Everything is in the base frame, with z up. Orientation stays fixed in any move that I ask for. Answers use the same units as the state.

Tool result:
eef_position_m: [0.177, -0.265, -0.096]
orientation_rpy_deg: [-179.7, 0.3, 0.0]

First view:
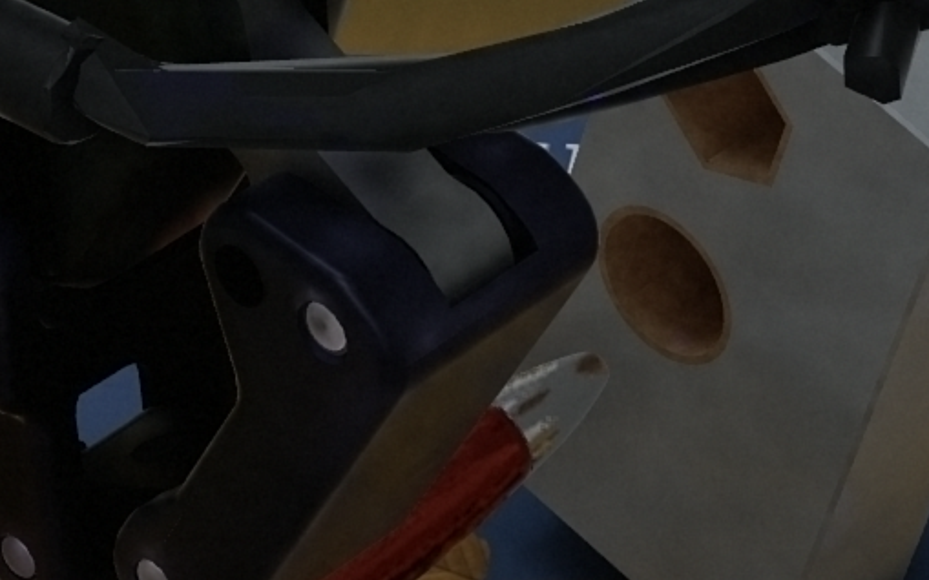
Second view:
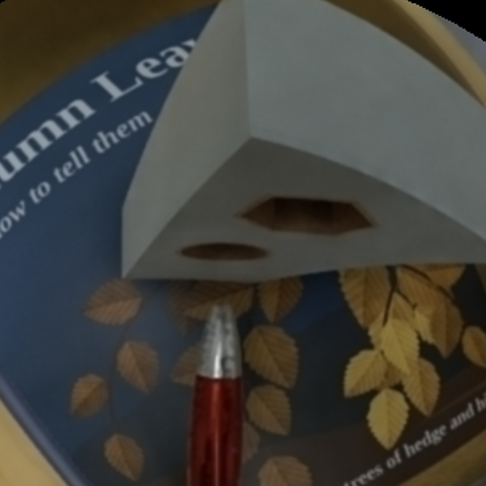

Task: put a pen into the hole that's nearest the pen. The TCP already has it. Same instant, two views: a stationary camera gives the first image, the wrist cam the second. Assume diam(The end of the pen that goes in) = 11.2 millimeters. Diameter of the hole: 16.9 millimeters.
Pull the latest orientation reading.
[-179.7, 0.3, 0.0]
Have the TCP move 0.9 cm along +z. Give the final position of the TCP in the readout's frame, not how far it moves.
[0.177, -0.265, -0.087]
